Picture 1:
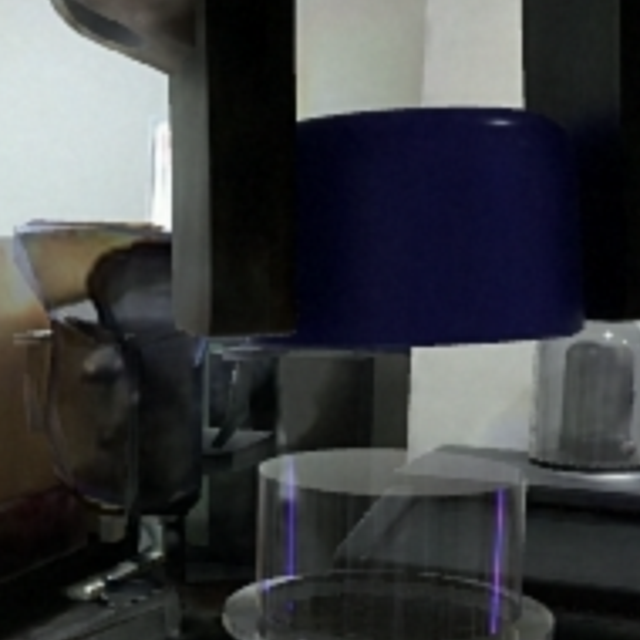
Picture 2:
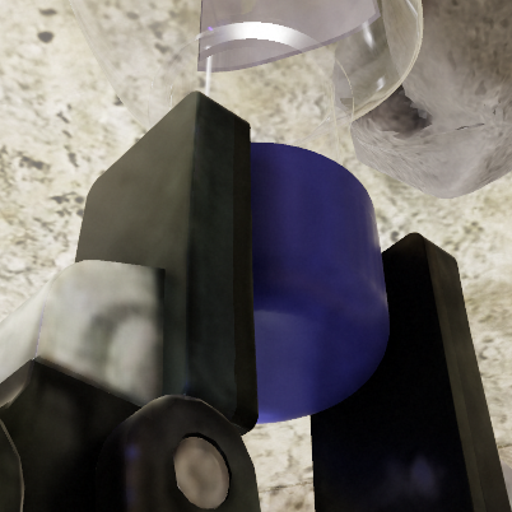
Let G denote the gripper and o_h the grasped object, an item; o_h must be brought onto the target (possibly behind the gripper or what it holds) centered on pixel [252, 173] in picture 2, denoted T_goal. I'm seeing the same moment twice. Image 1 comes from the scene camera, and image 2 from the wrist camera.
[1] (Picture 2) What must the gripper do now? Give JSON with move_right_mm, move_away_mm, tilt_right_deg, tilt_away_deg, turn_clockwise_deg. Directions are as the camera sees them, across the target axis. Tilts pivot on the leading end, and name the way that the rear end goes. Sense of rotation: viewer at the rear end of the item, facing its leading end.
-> {"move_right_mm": 0.0, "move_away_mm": 1.9, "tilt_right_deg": 0, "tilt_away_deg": -5, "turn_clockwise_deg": 0}
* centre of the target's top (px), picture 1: [391, 469]
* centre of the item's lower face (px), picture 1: [413, 339]
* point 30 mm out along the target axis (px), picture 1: [402, 150]
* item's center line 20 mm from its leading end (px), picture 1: [406, 123]
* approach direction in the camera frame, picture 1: [-0.02, 0.99, 0.13]
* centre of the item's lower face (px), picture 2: [253, 228]
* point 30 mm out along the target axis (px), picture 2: [256, 350]
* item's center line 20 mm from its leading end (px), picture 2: [256, 367]
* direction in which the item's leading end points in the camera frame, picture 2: [-0.05, -0.63, 0.77]
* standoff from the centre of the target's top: 12.6 mm
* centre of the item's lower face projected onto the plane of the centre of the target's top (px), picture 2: [252, 163]
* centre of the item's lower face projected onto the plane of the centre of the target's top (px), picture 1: [408, 471]

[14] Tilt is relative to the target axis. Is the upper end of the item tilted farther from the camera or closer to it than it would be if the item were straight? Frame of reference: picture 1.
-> farther

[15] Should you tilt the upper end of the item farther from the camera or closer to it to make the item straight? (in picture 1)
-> closer
